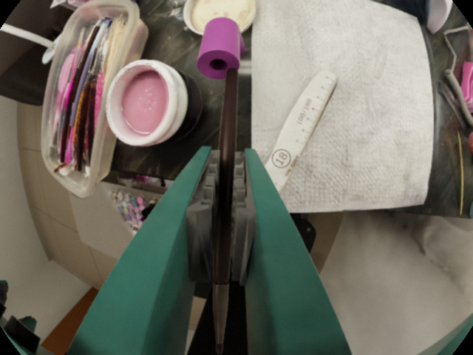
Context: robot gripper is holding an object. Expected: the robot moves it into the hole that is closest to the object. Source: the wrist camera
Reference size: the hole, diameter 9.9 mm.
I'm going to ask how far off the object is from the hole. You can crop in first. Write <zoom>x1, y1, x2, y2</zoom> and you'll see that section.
<zoom>200, 20, 300, 120</zoom>
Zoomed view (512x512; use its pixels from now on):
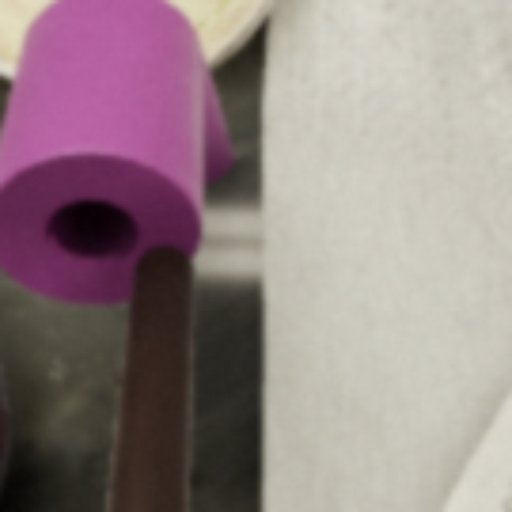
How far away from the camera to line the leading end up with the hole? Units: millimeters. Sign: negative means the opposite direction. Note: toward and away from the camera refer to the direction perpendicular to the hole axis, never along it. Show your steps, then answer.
Leading end at x=165, y=257, hole at x=91, y=234
Gap along the axis ≈ 0.2 mm
Pushed straight in, it lands at x=165, y=256
Its miss has a component of 18.4 px away from the camera
Scale that way ≈ 6.5 px/mm
Offset = 18.4 / 6.5 = 2.8 mm
Final answer: -2.8
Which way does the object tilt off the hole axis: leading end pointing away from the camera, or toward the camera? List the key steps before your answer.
If it were straight, the object would be seen about 44° from end-on
It's seen about 49° from end-on
Its rear end leans 49 - 44 = 5° away from the camera, so its leading end points toward the camera
Final answer: toward
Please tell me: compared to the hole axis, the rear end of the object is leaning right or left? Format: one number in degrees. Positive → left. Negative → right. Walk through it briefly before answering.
Leading end at x=165, y=257
20 mm back along its center line: x=154, y=407
If it were straight, that would be at x=160, y=397
The difference has a component of 5.3 px left
At about 10.24 px/mm, that's 5.3 / 10.24 = 0.5 mm
Its rear end leans asin(0.5 / 20) = 1° that way, so its leading end points right
Final answer: 1
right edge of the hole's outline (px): x=139, y=236
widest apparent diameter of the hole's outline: 95 px
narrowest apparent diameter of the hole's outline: 66 px
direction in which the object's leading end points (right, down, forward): [0.05, -0.99, 0.15]
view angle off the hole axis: 43°
